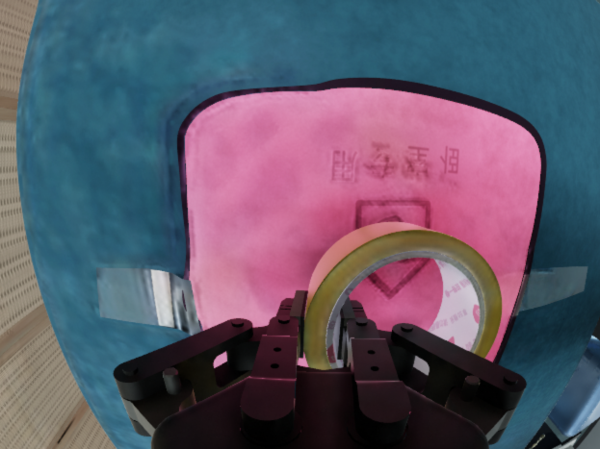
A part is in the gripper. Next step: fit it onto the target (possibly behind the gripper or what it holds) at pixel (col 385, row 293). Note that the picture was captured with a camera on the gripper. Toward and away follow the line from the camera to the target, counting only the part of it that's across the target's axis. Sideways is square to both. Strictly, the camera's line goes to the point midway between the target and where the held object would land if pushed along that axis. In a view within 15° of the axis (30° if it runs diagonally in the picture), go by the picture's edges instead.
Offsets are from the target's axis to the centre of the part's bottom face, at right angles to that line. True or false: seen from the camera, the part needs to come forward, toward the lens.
False
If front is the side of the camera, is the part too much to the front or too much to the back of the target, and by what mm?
Too much to the front, 14 mm.
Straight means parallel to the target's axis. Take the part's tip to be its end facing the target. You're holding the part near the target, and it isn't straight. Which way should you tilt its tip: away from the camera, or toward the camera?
toward
